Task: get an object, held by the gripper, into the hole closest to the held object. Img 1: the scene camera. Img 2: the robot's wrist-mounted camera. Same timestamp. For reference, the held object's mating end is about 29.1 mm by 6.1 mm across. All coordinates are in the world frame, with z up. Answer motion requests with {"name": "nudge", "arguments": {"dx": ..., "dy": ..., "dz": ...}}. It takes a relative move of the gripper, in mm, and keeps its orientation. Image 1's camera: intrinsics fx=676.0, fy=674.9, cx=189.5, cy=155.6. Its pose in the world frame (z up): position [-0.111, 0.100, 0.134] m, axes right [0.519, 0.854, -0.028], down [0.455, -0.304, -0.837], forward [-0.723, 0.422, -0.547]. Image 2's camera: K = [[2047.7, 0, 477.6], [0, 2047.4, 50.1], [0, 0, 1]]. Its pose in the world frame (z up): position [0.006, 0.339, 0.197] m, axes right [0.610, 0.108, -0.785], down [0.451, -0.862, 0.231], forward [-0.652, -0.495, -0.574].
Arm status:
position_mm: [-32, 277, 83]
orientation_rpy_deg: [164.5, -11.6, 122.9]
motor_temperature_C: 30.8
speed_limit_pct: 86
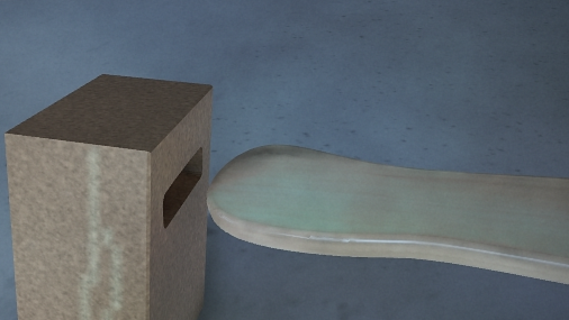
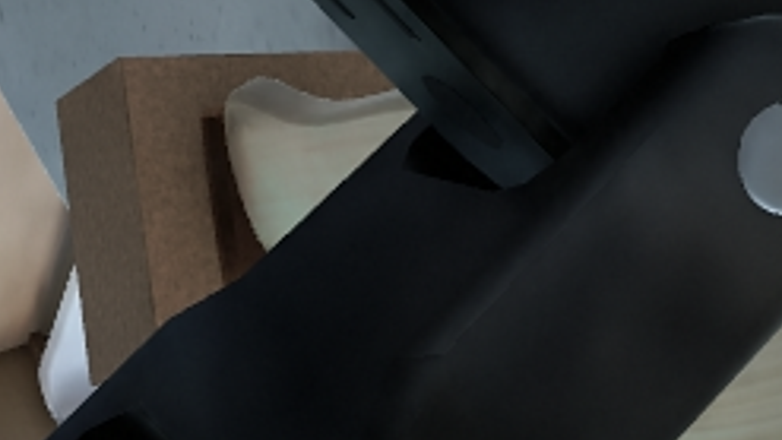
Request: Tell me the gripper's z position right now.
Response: 83 mm

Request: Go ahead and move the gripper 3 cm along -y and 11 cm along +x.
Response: {"name": "nudge", "arguments": {"dx": 110, "dy": -30, "dz": 0}}
